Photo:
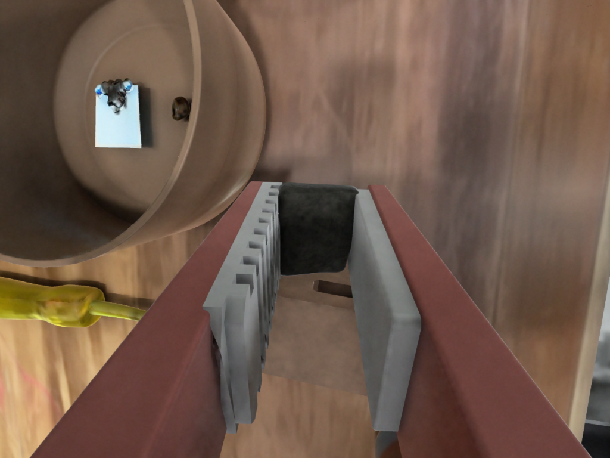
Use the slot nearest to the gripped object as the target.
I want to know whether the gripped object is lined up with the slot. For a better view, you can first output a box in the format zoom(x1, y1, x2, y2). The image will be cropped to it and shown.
zoom(200, 120, 460, 380)
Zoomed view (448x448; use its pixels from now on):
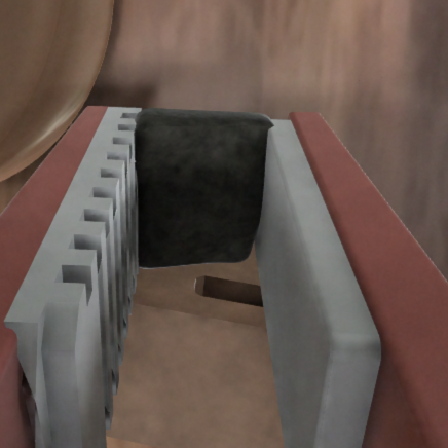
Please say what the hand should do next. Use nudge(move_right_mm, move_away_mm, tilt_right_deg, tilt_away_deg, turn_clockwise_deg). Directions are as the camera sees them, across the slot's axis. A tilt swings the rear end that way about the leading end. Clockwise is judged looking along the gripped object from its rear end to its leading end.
nudge(8.8, 12.1, -1, 11, 20)
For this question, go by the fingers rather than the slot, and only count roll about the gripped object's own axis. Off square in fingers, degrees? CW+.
-10.6°
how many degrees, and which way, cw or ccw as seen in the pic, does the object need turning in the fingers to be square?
10.6° cw
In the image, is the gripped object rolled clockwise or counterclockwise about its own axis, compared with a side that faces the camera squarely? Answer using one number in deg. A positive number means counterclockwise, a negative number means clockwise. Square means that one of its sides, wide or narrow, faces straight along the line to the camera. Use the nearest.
14.1
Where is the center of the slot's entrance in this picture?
(247, 293)
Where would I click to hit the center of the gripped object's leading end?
(191, 260)
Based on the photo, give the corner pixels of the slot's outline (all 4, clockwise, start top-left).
(197, 274), (302, 293), (303, 314), (191, 294)
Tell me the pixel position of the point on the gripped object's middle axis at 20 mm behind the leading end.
(208, 125)
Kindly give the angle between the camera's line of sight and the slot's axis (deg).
59.5°
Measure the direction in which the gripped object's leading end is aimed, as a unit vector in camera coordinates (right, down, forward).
[-0.09, 0.85, 0.53]
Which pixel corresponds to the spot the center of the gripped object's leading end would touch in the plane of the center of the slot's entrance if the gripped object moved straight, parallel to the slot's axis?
(183, 328)
